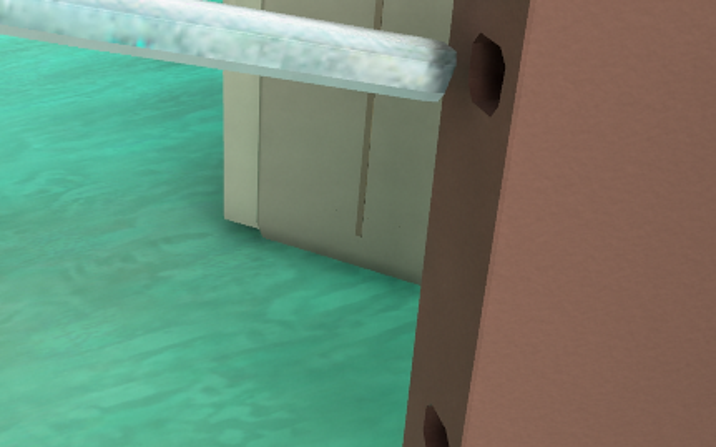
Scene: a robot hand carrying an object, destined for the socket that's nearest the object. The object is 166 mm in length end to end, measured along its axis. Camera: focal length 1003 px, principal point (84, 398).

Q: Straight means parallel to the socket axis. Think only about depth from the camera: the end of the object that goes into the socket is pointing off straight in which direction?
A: Away from the camera
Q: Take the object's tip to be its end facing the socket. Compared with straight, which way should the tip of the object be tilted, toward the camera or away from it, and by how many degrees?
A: Toward the camera, 5°
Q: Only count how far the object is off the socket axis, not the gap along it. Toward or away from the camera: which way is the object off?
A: Away from the camera
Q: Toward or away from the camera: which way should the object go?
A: Toward the camera
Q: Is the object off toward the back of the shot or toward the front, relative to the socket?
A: Toward the back
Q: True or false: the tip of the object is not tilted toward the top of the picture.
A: True
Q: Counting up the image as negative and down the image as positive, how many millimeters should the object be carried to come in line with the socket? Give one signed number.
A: +0.9 mm
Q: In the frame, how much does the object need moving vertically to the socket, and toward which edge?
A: 0.9 mm, toward the bottom edge
